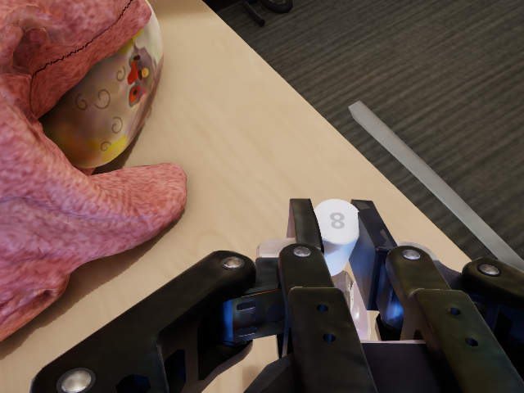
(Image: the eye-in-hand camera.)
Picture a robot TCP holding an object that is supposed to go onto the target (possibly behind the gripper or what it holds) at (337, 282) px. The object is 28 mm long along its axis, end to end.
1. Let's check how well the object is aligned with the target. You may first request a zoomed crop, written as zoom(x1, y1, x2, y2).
zoom(250, 190, 390, 330)
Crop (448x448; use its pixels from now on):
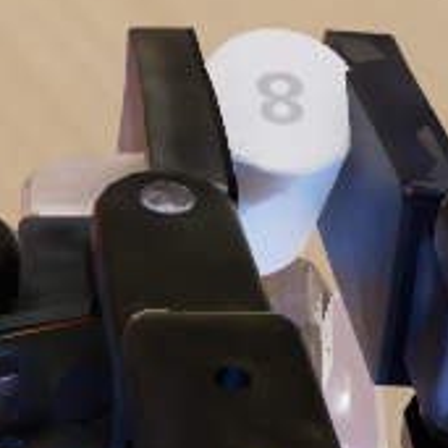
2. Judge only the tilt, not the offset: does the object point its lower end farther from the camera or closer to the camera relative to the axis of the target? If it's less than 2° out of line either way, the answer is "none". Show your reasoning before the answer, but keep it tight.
Lower end at [238, 206]
20 mm back along its center line: [267, 131]
If it were straight, that would be at [228, 118]
The difference has a component of 13.7 px closer to the camera
At about 8.06 px/mm, that's 13.7 / 8.06 = 1.7 mm
Its top leans asin(1.7 / 20) = 5° that way, so its lower end points farther from the camera
Answer: farther
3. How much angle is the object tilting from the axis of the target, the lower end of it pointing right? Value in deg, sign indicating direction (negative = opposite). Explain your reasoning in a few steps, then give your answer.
Lower end at [238, 206]
20 mm back along its center line: [267, 131]
If it were straight, that would be at [228, 118]
The difference has a component of 38.4 px right
At about 9.46 px/mm, that's 38.4 / 9.46 = 4.1 mm
Its top leans asin(4.1 / 20) = 12° that way, so its lower end points left
Answer: -12
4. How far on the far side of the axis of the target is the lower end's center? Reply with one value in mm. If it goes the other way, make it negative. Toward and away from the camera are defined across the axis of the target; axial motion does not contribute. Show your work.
Lower end at [238, 206], target at [281, 296]
Gap along the axis ≈ 31.9 mm
Pushed straight on, it lands at [252, 318]
Its miss has a component of 19.0 px closer to the camera
Scale that way ≈ 6.89 px/mm
Offset = 19.0 / 6.89 = 2.8 mm
Answer: -2.8
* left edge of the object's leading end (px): [163, 206]
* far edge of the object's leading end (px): [233, 138]
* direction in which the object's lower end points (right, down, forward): [-0.04, 0.51, 0.86]
